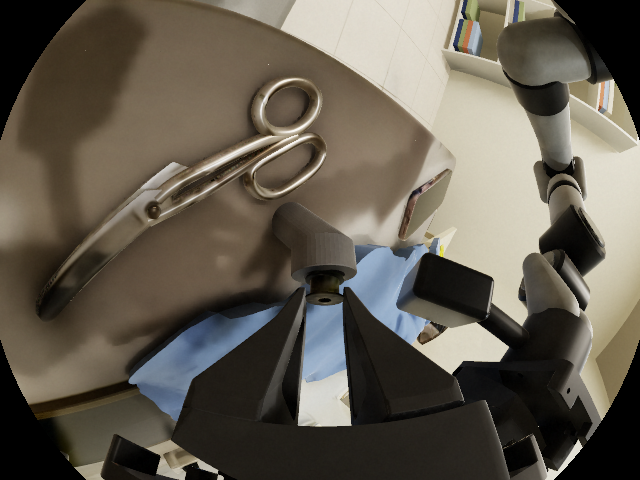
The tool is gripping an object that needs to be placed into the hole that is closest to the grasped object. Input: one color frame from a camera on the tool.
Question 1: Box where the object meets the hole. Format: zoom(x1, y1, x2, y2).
zoom(290, 240, 390, 340)
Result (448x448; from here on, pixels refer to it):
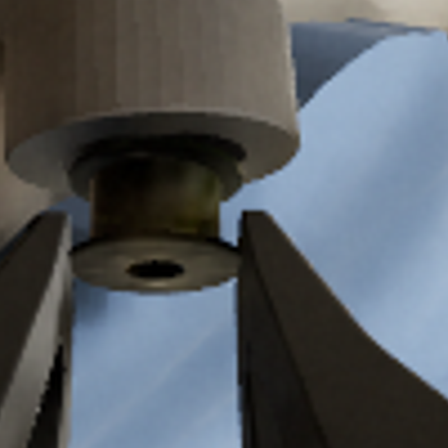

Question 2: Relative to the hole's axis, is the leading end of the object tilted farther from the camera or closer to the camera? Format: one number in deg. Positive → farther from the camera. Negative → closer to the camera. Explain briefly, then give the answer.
If it were straight, the object would be seen about 74° from end-on
It's seen about 66° from end-on
Its rear end leans 74 - 66 = 8° closer to the camera, so its leading end points farther from the camera
Final answer: 8

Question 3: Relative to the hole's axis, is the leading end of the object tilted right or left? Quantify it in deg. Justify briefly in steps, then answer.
Leading end at (156, 175)
10 mm back along its center line: (155, 255)
If it were straight, that would be at (160, 258)
The difference has a component of 4.8 px left
At about 8.8 px/mm, that's 4.8 / 8.8 = 0.5 mm
Its rear end leans asin(0.5 / 10) = 3° that way, so its leading end points right
Final answer: right, 3 deg

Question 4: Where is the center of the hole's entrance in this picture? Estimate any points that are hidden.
(153, 161)

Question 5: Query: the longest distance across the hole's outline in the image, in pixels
185 px

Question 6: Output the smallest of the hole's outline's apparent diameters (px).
55 px

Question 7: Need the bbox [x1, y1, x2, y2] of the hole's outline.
[60, 131, 245, 186]

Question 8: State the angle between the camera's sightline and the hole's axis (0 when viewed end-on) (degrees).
73 deg

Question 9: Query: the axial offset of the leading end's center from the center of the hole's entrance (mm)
2.5 mm

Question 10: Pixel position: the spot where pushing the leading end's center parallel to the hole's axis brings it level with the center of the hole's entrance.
(154, 155)
